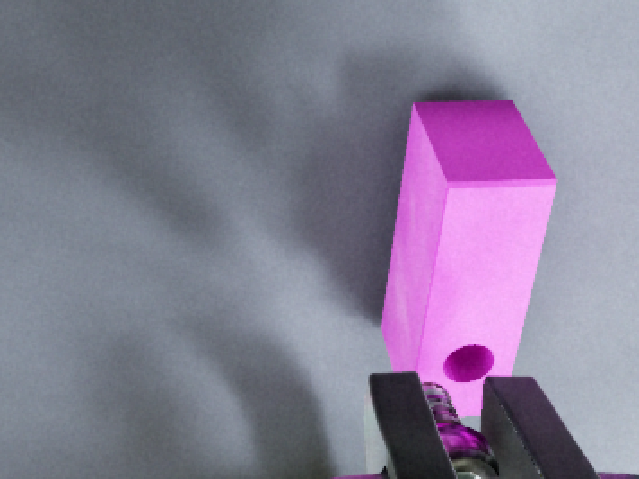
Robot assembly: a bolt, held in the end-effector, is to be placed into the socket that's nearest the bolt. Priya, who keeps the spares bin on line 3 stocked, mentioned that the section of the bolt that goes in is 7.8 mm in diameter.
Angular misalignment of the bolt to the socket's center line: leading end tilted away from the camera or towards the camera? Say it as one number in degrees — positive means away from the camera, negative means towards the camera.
17
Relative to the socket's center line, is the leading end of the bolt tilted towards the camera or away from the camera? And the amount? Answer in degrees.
17 degrees away
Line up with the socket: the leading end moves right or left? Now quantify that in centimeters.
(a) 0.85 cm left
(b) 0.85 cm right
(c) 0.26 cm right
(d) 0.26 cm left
b
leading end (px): (426, 403)
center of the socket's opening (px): (468, 363)
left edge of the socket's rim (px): (443, 372)
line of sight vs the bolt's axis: 32 degrees
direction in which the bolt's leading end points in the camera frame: [-0.09, -0.30, 0.95]
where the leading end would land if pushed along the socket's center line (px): (419, 380)
